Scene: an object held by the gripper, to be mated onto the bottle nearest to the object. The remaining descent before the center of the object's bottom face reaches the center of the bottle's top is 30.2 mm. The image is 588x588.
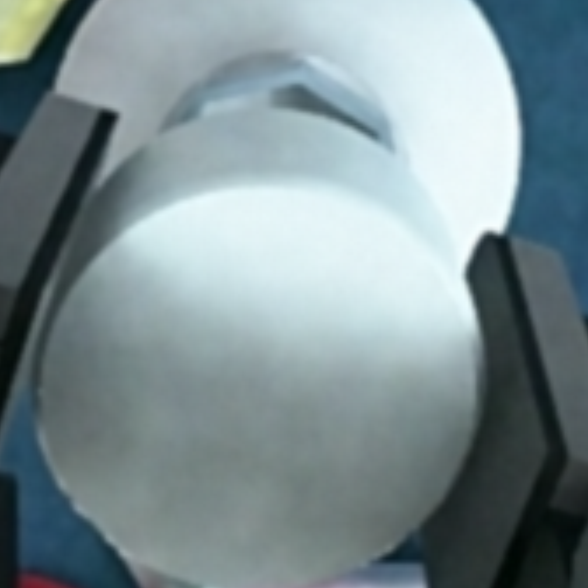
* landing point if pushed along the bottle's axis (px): (271, 231)

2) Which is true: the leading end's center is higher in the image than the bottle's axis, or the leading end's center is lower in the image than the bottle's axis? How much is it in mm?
lower, 2.8 mm

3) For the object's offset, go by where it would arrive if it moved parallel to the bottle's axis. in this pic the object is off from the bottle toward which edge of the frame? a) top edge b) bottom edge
b
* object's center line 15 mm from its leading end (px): (260, 381)

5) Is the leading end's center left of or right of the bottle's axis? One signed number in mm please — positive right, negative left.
-0.6

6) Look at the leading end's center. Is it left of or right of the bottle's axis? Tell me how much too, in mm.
left, 0.6 mm
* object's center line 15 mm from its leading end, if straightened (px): (255, 347)

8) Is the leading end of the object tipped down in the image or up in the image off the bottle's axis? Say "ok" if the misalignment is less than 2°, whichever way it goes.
up

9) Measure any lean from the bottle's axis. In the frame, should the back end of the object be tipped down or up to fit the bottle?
up
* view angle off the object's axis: 25°
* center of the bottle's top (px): (276, 205)
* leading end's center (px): (262, 300)
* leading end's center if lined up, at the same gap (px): (268, 268)
